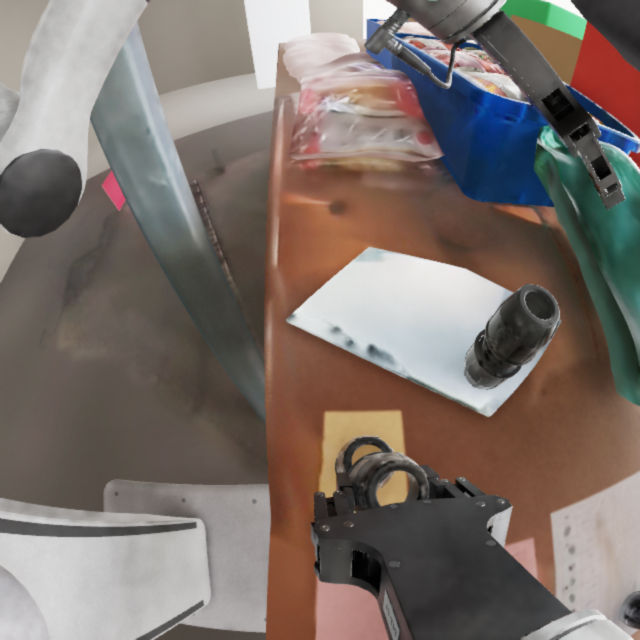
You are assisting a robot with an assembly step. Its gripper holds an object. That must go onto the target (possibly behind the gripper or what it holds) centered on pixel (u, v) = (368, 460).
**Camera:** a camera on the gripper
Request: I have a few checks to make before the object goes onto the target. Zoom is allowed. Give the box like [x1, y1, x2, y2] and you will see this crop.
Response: [280, 400, 450, 570]
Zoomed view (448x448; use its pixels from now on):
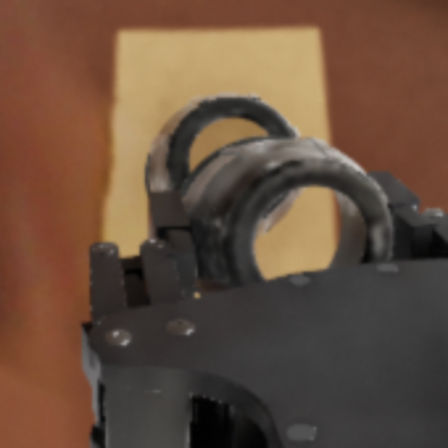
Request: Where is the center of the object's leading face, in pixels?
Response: (264, 226)
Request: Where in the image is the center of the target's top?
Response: (234, 159)
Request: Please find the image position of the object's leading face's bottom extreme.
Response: (264, 316)
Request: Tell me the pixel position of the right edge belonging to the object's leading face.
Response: (354, 218)
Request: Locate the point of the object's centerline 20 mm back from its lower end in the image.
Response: (282, 233)
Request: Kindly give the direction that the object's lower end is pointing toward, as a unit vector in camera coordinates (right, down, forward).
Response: [-0.03, 0.43, 0.90]
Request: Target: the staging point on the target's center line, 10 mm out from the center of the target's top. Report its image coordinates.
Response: (237, 154)
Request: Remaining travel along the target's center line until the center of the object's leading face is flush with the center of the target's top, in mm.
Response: Hard to tell when looking along the axis: about 1 to 24 mm. A look from the side would help.
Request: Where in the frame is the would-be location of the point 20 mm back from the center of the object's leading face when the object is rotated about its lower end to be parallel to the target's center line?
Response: (275, 223)
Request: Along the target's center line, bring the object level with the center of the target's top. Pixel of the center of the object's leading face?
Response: (260, 227)
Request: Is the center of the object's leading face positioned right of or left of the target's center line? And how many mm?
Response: 6 mm right
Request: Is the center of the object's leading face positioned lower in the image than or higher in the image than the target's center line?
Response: Lower
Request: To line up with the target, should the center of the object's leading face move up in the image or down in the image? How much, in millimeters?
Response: 19 mm up
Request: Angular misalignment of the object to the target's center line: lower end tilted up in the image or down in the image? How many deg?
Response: 7 degrees up
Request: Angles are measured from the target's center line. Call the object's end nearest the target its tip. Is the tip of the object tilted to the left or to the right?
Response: The tip is tilted to the left.
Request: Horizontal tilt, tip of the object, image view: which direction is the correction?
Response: Right
